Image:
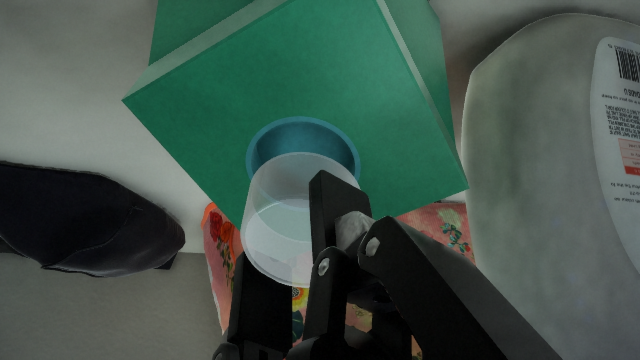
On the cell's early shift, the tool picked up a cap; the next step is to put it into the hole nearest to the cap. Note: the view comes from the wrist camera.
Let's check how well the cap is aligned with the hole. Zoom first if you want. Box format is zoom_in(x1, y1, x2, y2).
zoom_in(210, 100, 450, 340)
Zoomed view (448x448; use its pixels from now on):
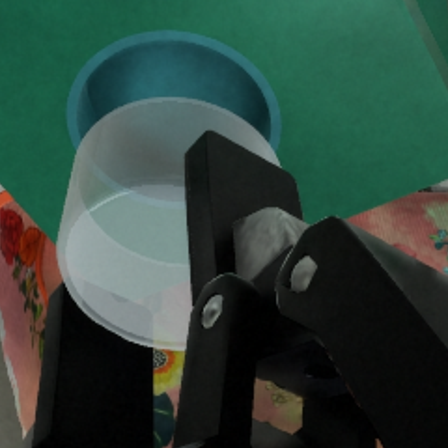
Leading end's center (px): (178, 187)
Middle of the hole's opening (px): (173, 126)
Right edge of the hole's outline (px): (271, 137)
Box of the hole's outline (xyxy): [76, 40, 270, 201]
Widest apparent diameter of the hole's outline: 195 px
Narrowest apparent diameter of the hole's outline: 159 px
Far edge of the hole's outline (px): (165, 201)
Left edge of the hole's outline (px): (74, 115)
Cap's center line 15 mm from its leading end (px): (172, 233)
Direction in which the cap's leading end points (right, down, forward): [0.06, -0.58, 0.81]
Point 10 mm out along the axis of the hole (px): (170, 151)
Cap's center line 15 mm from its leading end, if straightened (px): (173, 235)
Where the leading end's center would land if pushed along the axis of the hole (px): (186, 111)
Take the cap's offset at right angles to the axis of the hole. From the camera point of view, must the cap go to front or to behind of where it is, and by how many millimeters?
To behind, 5 mm
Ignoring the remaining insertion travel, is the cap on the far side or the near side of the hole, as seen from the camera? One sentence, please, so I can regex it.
It is on the near side.
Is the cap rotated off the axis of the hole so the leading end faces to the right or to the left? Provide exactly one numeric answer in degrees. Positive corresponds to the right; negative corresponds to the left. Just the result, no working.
+1
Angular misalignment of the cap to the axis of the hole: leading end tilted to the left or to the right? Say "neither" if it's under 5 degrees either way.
neither
